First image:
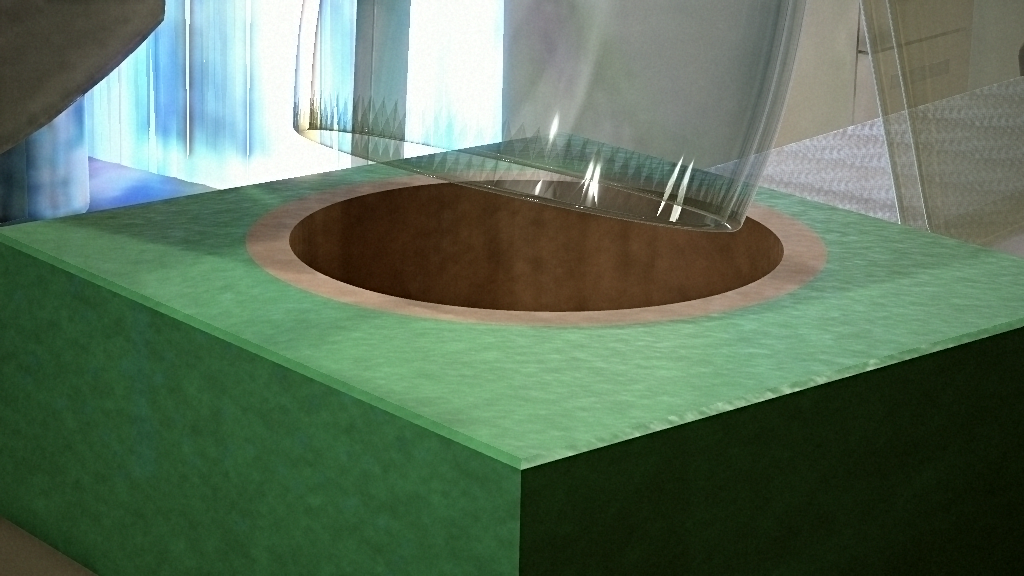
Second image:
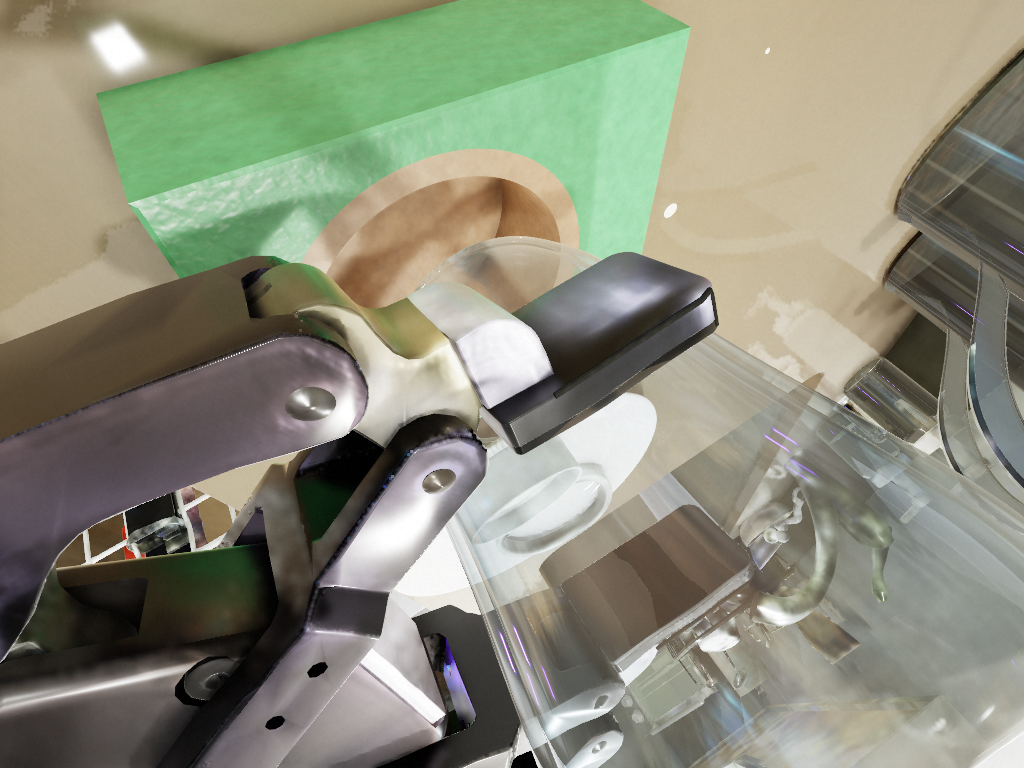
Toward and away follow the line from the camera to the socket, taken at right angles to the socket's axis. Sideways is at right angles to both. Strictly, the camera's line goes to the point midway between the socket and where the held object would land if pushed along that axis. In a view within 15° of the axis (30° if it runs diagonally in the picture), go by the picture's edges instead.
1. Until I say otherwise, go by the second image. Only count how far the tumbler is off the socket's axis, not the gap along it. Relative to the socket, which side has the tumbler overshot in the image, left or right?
Right
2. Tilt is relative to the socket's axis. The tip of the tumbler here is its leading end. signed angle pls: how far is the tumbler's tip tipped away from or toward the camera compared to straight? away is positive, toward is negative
+21°
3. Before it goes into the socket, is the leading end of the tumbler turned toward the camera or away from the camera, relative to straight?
away
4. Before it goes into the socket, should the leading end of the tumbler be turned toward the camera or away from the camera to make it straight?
toward
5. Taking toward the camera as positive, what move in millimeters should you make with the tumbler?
14.9 mm
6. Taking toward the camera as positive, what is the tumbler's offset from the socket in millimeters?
-14.9 mm
